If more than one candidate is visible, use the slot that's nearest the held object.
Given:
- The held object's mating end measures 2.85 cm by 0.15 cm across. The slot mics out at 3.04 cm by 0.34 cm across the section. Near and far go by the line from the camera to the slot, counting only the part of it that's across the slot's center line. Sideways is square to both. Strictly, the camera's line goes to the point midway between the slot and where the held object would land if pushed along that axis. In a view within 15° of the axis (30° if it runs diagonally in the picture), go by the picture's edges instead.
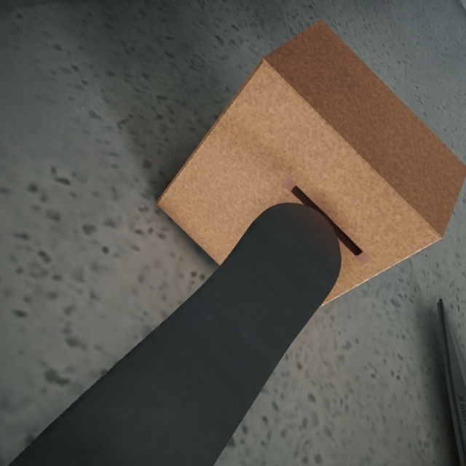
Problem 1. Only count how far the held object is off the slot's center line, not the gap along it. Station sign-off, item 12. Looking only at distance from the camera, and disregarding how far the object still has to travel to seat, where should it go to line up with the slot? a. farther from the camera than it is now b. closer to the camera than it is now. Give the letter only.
a
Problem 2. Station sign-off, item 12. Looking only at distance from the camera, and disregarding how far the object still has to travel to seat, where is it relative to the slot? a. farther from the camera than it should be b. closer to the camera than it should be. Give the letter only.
b
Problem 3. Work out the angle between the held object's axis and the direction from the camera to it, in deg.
42.7
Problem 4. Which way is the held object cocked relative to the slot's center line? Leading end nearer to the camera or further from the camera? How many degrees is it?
3.0 degrees nearer
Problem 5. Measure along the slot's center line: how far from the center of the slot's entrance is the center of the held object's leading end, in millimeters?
9.1 mm
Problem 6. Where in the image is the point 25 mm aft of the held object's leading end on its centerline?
[283, 268]
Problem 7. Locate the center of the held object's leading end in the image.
[323, 217]
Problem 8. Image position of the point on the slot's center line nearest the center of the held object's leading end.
[315, 236]
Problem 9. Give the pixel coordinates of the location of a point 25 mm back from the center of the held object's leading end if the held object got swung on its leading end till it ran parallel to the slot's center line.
[287, 267]
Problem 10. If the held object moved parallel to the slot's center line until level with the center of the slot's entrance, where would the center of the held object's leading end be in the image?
[334, 202]
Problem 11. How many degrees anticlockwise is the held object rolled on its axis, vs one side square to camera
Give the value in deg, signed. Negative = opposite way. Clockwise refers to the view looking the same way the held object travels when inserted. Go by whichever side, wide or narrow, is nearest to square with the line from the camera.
-11.4
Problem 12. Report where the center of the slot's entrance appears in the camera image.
[326, 220]
